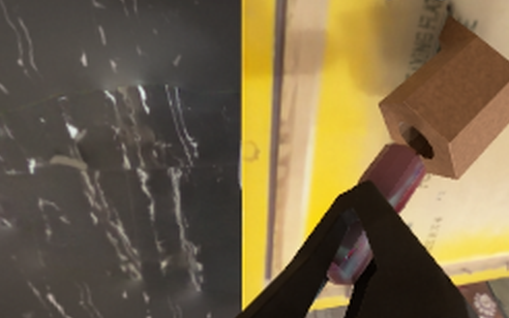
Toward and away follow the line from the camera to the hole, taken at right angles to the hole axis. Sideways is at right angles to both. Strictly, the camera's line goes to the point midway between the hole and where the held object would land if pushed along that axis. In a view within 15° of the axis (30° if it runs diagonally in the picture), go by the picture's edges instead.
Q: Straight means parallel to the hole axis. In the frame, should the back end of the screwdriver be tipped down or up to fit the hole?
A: up
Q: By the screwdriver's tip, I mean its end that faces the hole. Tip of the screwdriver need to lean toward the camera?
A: Yes
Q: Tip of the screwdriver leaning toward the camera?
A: No
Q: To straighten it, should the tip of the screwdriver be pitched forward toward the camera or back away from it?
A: The tip should be pitched forward toward the camera.
